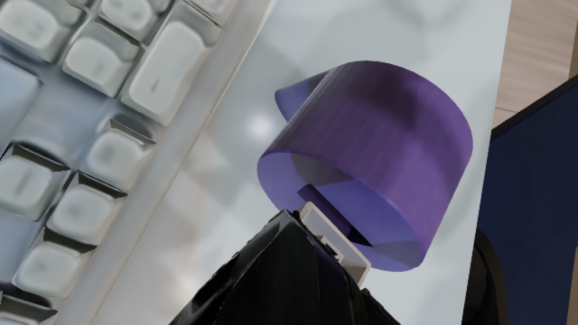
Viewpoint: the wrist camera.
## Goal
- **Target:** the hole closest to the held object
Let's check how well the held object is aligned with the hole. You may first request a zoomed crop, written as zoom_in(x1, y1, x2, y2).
zoom_in(240, 120, 410, 290)
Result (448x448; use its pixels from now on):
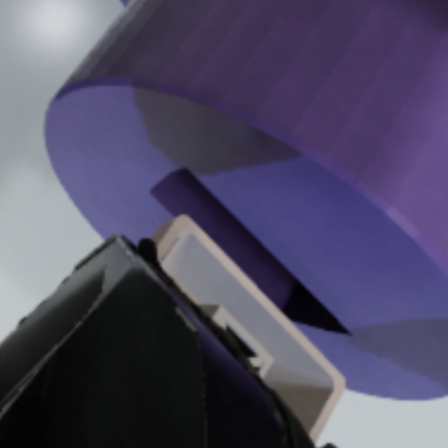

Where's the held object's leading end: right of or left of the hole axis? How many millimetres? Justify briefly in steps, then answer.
Leading end at (239, 299), hole at (242, 255)
Gap along the axis ≈ 4.8 mm
Pushed straight in, it lands at (264, 258)
Its miss has a component of 20.5 px right
Scale that way ≈ 10.68 px/mm
Offset = 20.5 / 10.68 = 1.9 mm
=> right, 1.9 mm

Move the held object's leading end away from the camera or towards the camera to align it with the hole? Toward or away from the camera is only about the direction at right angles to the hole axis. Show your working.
Leading end at (239, 299), hole at (242, 255)
Gap along the axis ≈ 4.8 mm
Pushed straight in, it lands at (264, 258)
Its miss has a component of 9.1 px towards the camera
Scale that way ≈ 4.1 px/mm
Offset = 9.1 / 4.1 = 2.2 mm
=> away

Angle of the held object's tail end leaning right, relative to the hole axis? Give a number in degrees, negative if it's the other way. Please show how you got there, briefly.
Leading end at (239, 299)
10 mm back along its center line: (183, 389)
If it were straight, that would be at (182, 391)
The difference has a component of 0.1 px left
At about 11.67 px/mm, that's 0.1 / 11.67 = 0.0 mm
Its tail end leans asin(0.0 / 10) = 0° that way
=> 0

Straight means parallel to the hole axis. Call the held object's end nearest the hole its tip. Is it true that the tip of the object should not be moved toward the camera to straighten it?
No

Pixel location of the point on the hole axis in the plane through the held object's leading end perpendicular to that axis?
(217, 295)
